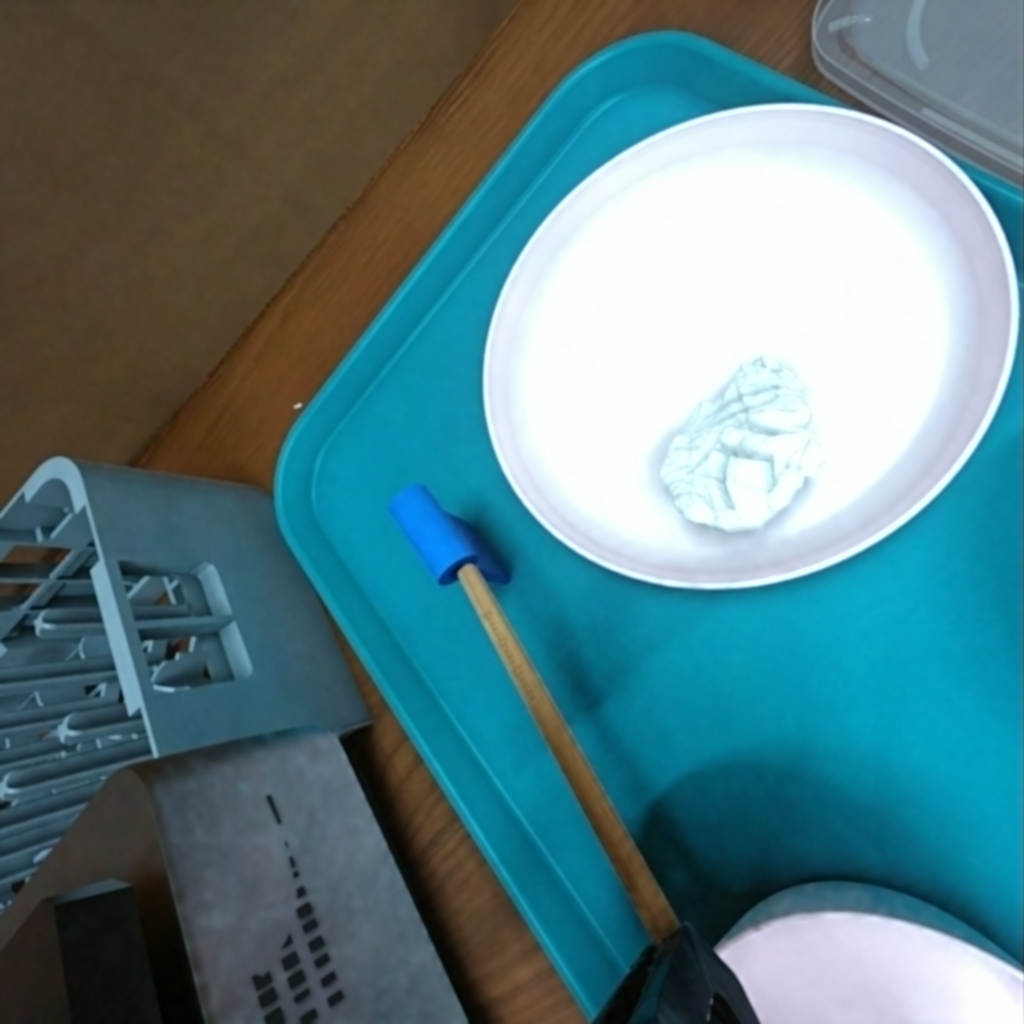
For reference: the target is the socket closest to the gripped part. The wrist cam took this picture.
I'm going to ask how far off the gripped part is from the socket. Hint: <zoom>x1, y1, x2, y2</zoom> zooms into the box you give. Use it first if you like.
<zoom>420, 530, 520, 630</zoom>
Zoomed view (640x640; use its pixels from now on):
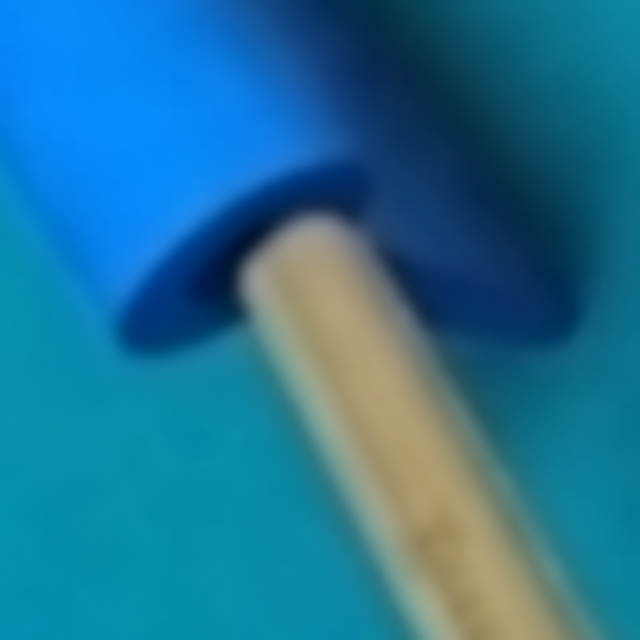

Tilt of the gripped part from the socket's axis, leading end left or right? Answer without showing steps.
Right

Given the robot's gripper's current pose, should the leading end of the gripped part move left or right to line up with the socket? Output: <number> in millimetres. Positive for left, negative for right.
2.6

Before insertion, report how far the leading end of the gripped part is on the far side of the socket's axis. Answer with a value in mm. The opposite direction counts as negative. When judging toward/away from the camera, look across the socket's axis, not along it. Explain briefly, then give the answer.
Leading end at [298, 256], socket at [246, 259]
Gap along the axis ≈ 3.4 mm
Pushed straight in, it lands at [266, 210]
Its miss has a component of 27.8 px toward the camera
Scale that way ≈ 6.36 px/mm
Offset = 27.8 / 6.36 = 4.4 mm
Answer: -4.4

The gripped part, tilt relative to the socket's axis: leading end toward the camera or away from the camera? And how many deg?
Away, 17 degrees

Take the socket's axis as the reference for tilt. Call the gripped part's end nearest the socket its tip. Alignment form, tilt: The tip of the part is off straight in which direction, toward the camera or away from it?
The tip is off straight by 17° away from the camera.

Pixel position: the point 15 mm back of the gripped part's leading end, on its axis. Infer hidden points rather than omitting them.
[404, 448]

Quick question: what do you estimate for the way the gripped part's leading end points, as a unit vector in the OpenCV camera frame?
[-0.43, -0.62, 0.65]

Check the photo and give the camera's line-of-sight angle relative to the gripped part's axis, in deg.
52 degrees

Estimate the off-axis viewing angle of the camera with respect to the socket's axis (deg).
69 degrees

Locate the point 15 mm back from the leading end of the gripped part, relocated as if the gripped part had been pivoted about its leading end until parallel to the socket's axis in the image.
[447, 462]

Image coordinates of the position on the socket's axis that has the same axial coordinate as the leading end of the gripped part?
[277, 304]

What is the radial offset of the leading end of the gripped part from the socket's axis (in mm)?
5.1 mm
